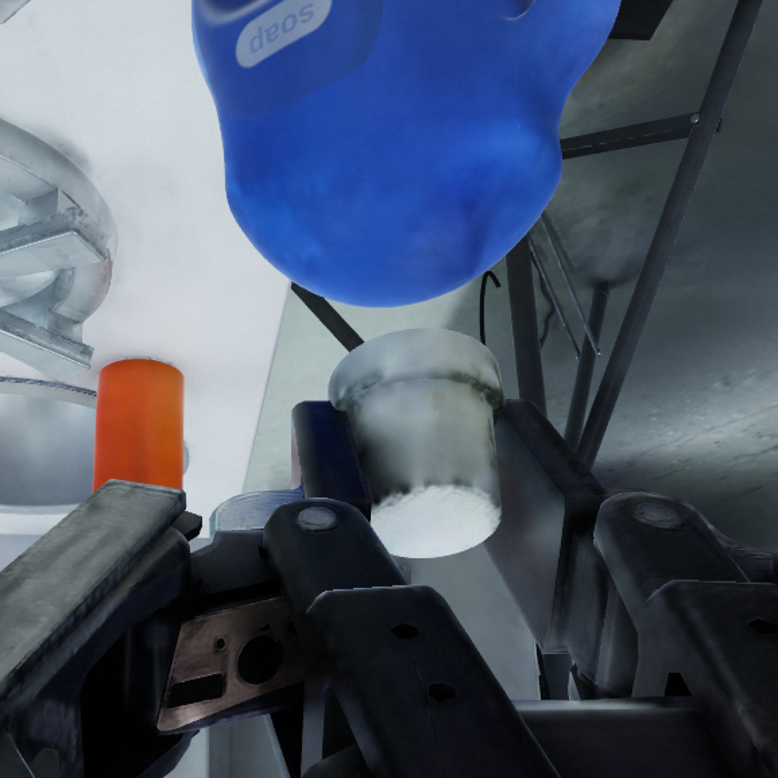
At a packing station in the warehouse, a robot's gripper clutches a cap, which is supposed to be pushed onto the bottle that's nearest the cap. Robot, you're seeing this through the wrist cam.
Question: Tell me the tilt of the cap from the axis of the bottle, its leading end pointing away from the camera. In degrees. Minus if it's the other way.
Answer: 13
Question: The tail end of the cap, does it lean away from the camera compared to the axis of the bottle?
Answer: no
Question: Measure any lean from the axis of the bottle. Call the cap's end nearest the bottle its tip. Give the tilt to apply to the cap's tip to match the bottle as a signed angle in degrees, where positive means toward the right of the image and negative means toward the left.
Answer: +3°
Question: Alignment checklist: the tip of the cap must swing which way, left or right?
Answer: right
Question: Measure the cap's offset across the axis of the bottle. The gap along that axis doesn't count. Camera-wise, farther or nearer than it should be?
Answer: Nearer
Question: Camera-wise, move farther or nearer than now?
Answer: Farther
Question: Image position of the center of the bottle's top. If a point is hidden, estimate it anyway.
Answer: (408, 285)
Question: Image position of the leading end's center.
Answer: (412, 383)
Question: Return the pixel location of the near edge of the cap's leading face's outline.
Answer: (407, 327)
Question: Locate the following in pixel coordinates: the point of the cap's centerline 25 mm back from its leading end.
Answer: (431, 525)
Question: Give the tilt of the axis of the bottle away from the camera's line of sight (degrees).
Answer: 60°
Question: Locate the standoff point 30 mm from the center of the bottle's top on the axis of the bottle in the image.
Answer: (420, 464)
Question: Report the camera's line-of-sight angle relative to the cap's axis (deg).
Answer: 52°
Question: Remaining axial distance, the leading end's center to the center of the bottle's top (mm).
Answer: 18 mm
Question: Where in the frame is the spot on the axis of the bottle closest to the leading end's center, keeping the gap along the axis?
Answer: (415, 387)
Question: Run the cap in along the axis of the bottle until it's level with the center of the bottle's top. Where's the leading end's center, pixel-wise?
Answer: (406, 280)
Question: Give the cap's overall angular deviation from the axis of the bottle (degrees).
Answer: 13°
